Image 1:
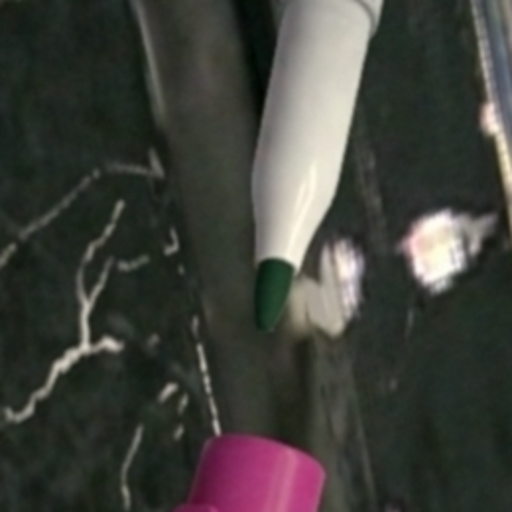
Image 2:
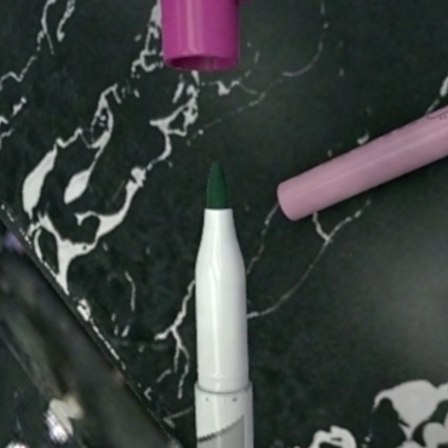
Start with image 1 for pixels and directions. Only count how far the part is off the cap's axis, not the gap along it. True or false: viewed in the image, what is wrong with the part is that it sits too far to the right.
False
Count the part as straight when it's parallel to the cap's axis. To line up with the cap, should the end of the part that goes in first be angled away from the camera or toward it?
away
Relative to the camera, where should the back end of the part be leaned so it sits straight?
Toward the camera
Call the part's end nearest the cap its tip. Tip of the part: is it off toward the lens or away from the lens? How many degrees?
Toward the lens, 8.4°
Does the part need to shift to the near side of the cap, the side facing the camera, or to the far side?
near
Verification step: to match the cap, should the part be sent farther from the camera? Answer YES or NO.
NO
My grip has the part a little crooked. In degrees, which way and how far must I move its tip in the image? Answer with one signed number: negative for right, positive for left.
2.7°
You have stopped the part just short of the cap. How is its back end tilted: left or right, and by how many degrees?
Left, 2.7°
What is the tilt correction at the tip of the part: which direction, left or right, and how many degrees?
Left, 2.7°
